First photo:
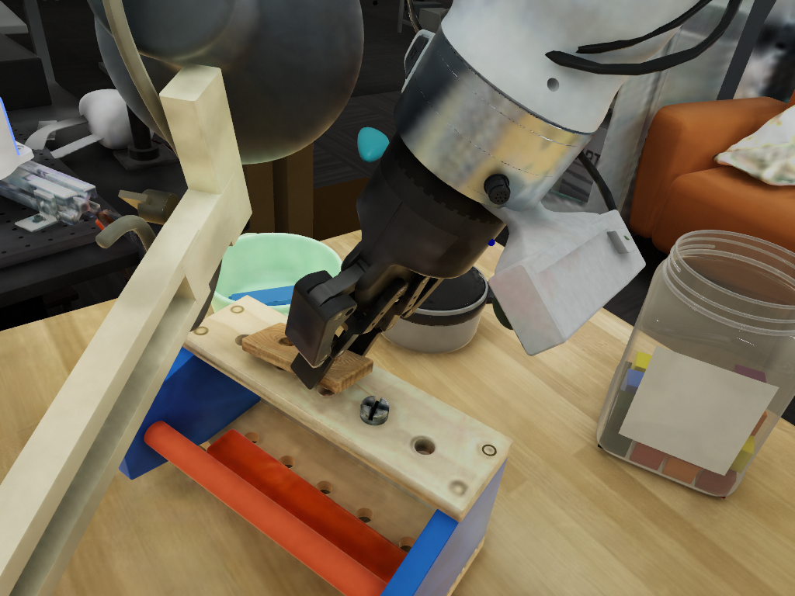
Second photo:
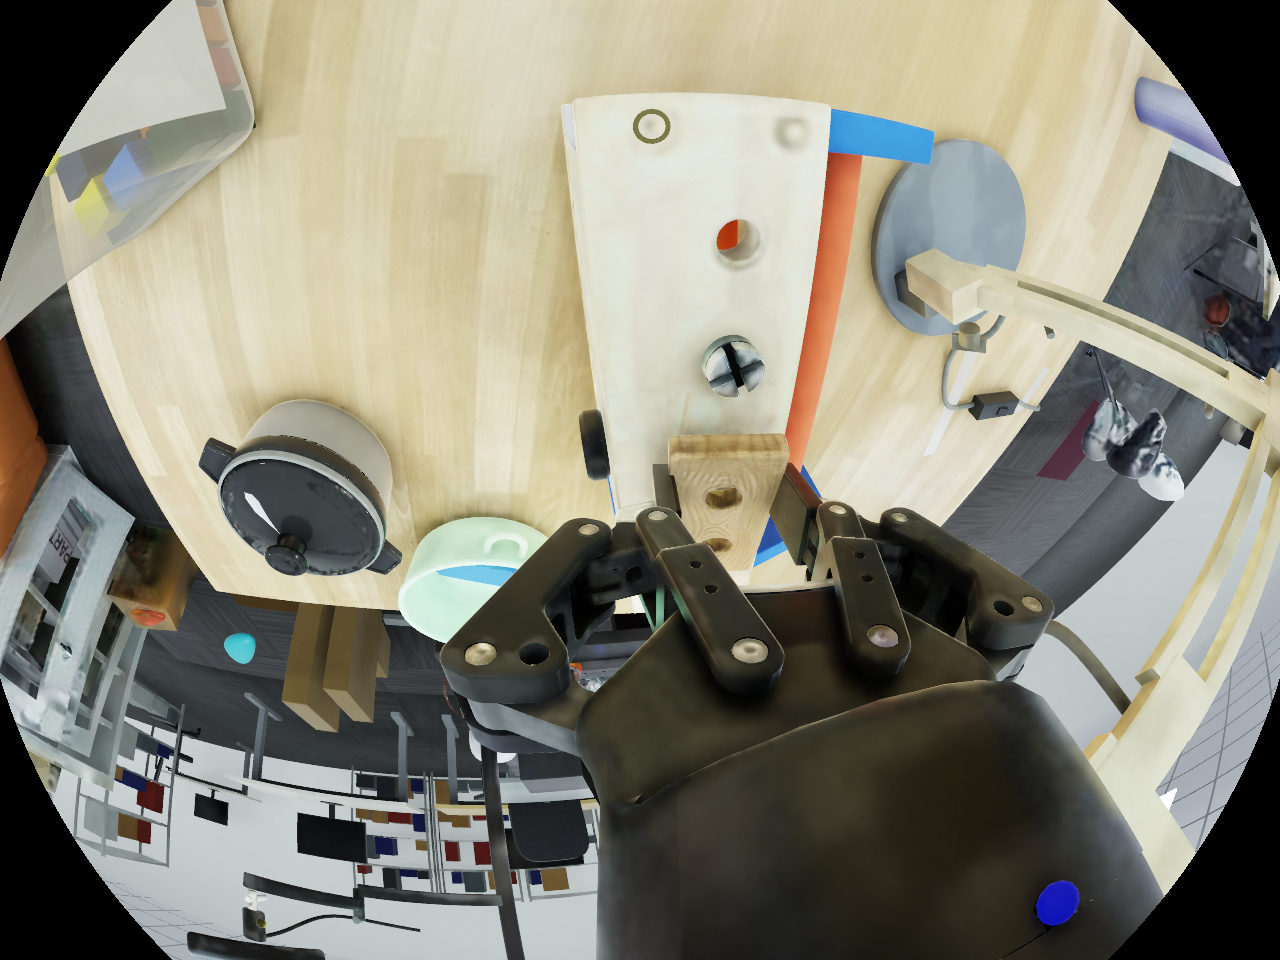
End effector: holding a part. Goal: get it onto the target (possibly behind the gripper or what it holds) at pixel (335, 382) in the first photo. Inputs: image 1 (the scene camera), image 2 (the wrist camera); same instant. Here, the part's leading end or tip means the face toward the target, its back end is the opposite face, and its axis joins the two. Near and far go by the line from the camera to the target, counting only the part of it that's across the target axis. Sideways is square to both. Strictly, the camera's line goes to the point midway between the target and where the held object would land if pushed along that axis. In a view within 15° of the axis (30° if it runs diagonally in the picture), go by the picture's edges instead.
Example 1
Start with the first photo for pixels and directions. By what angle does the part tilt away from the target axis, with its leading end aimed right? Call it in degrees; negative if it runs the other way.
-2
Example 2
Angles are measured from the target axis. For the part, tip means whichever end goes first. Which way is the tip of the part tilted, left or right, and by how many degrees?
Left, 2 degrees
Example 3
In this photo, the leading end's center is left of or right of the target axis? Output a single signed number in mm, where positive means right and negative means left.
-21
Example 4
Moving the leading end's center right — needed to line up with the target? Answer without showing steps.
yes
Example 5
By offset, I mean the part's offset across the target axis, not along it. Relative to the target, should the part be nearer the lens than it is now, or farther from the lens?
Nearer
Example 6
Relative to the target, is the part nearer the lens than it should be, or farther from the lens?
Farther
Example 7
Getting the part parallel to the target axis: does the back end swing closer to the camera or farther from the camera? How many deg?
12 degrees closer
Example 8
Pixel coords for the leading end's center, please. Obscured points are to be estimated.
[306, 360]
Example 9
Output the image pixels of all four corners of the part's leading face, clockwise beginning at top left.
[240, 350], [280, 332], [374, 371], [337, 394]
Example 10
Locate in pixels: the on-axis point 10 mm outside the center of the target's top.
[335, 372]
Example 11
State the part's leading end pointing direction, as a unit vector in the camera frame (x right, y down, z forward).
[-0.09, 0.92, 0.38]
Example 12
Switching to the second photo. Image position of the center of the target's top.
[703, 449]
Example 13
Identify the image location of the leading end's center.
[716, 506]
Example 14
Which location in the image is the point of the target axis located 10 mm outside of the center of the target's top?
[710, 467]
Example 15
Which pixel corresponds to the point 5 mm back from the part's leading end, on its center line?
[717, 516]
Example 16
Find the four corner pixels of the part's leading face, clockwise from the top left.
[668, 434], [786, 431], [748, 554], [666, 557]
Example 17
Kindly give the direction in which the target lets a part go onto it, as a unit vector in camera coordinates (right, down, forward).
[-0.18, -0.71, 0.68]
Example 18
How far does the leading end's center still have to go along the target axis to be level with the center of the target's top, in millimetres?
10 mm
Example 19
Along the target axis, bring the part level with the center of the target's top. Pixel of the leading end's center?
[710, 488]
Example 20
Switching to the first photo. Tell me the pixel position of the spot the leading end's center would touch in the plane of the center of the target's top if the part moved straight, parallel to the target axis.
[306, 371]
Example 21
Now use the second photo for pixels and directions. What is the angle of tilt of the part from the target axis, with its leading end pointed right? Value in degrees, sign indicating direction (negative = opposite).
+12
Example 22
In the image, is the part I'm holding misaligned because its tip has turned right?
Yes
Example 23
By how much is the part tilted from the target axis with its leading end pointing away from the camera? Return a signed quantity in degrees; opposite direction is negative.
-3
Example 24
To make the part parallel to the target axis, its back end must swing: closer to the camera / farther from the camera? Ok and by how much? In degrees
3 degrees closer
